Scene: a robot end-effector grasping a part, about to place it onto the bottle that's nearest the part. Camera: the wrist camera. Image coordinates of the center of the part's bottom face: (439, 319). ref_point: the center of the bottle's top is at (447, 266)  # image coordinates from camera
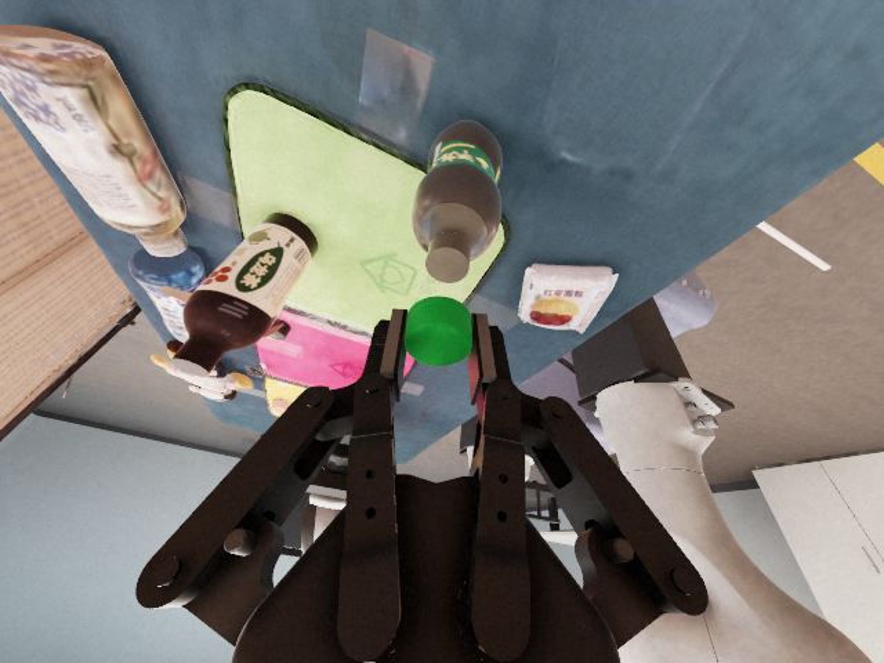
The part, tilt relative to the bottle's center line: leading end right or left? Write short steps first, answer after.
Leading end at (439, 319)
10 mm back along its center line: (438, 335)
If it were straight, that would be at (436, 335)
The difference has a component of 2.2 px right
At about 2.2 px/mm, that's 2.2 / 2.2 = 1.0 mm
Its back end leans asin(1.0 / 10) = 6° that way, so its leading end points left
Final answer: Left
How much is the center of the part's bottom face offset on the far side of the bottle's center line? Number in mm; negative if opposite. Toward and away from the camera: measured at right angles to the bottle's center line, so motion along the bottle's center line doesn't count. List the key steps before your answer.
Leading end at (439, 319), bottle at (447, 266)
Gap along the axis ≈ 43.3 mm
Pushed straight on, it lands at (448, 262)
Its miss has a component of 4.3 px towards the camera
Scale that way ≈ 1.39 px/mm
Offset = 4.3 / 1.39 = 3.1 mm
Final answer: -3.1
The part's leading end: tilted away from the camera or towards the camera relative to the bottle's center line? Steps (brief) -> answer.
Leading end at (439, 319)
10 mm back along its center line: (438, 335)
If it were straight, that would be at (436, 335)
The difference has a component of 1.0 px towards the camera
At about 1.33 px/mm, that's 1.0 / 1.33 = 0.8 mm
Its back end leans asin(0.8 / 10) = 5° that way, so its leading end points away from the camera
Final answer: Away
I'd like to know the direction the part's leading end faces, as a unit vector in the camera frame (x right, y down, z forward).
[0.01, -0.74, 0.67]
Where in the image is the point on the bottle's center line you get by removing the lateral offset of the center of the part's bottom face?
(437, 323)
